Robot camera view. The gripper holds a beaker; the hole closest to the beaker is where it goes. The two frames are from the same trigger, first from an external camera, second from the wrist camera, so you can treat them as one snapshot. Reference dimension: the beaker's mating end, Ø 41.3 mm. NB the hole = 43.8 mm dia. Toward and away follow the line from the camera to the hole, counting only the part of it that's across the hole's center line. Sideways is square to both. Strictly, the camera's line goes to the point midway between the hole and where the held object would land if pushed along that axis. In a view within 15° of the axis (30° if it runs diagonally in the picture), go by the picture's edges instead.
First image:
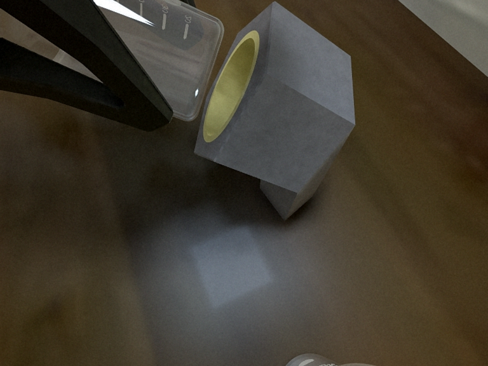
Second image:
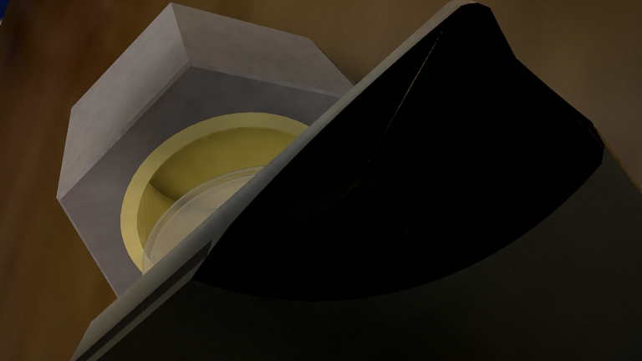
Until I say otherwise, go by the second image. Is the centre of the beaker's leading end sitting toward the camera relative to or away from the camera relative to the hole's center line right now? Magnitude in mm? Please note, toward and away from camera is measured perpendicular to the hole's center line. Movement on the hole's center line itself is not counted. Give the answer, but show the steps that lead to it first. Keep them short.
The second image: leading end at [246, 233], hole at [242, 216]
The first image: leading end at [210, 76], hole at [227, 88]
Let g be the gap along the axis, d the offset away from the second image's camera, and s the offset to the right in the second image
s ≈ -0.5 mm
In the second image it looks 3.4 mm out along the axis: 0.61 g + 0.79 d = 3.4
In the first image it looks 8.2 mm out along the axis: 0.97 g + 0.24 d - 0.06 s = 8.2
Solving: g = 9.1 mm, d = -2.7 mm
Final answer: 2.7 mm toward
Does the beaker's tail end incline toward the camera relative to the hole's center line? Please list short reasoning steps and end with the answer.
If it were straight, the beaker would be seen about 40° from end-on
It's seen about 51° from end-on
Its tail end leans 51 - 40 = 11° away from the camera, so its leading end points toward the camera
Final answer: no
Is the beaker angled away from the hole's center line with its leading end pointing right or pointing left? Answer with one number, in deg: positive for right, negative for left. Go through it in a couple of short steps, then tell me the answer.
Leading end at [246, 233]
10 mm back along its center line: [260, 272]
If it were straight, that would be at [256, 266]
The difference has a component of 2.0 px right
At about 5.41 px/mm, that's 2.0 / 5.41 = 0.4 mm
Its tail end leans asin(0.4 / 10) = 2° that way, so its leading end points left
Final answer: -2
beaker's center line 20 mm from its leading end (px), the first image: [162, 56]
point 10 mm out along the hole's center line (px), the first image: [206, 77]
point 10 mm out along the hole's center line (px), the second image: [252, 245]
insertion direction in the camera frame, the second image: [-0.31, -0.53, 0.79]
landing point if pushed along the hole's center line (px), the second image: [237, 208]
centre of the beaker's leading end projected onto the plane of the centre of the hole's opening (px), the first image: [229, 86]
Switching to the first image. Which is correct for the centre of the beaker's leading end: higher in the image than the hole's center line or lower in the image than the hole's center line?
higher
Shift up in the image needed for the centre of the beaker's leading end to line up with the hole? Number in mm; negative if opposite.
-1.1
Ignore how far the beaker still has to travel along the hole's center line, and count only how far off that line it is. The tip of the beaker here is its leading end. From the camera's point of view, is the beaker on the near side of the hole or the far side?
The near side.
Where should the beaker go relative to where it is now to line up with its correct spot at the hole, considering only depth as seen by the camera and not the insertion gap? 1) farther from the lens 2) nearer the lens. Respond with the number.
1
